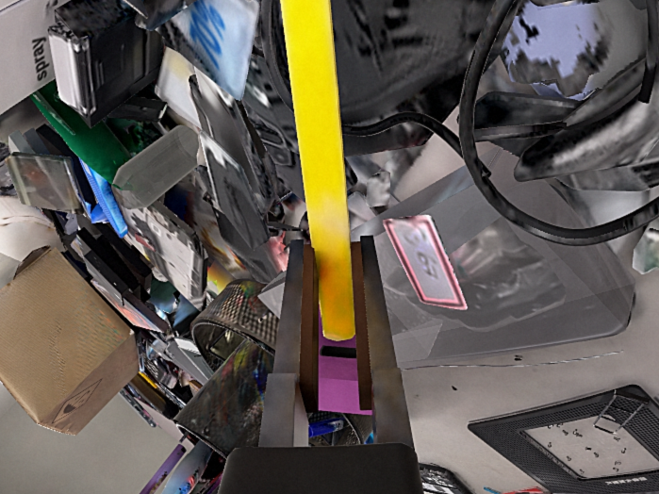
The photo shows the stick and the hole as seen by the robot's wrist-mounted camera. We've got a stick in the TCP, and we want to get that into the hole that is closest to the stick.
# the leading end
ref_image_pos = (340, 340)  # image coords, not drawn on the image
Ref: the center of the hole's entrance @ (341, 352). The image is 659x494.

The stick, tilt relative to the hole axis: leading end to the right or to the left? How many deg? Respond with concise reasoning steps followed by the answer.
Leading end at (340, 340)
50 mm back along its center line: (329, 240)
If it were straight, that would be at (327, 242)
The difference has a component of 2.2 px to the right
At about 3.59 px/mm, that's 2.2 / 3.59 = 0.6 mm
Its tail end leans asin(0.6 / 50) = 1° that way, so its leading end points to the left
Answer: left, 1°
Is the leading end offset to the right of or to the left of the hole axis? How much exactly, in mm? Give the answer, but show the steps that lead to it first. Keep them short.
Leading end at (340, 340), hole at (341, 352)
Gap along the axis ≈ 12.0 mm
Pushed straight in, it lands at (343, 357)
Its miss has a component of 1.1 px to the right
Scale that way ≈ 2.67 px/mm
Offset = 1.1 / 2.67 = 0.4 mm
Answer: right, 0.4 mm
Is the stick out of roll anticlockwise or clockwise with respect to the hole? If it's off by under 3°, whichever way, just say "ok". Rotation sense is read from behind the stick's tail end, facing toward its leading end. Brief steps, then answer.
Across its leading end, its midline runs from (329, 340) to (351, 339)
Matched to the hole, that would run from (329, 339) to (351, 341)
So it's rolled about 8° anticlockwise
Answer: anticlockwise
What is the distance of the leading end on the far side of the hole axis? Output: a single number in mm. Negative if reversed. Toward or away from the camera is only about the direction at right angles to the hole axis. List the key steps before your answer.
Leading end at (340, 340), hole at (341, 352)
Gap along the axis ≈ 12.0 mm
Pushed straight in, it lands at (343, 357)
Its miss has a component of 5.3 px nearer to the camera
Scale that way ≈ 2.25 px/mm
Offset = 5.3 / 2.25 = 2.4 mm
Answer: -2.4
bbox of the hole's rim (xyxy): [321, 346, 360, 358]
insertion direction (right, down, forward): [0.08, 0.76, 0.65]
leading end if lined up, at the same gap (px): (338, 335)
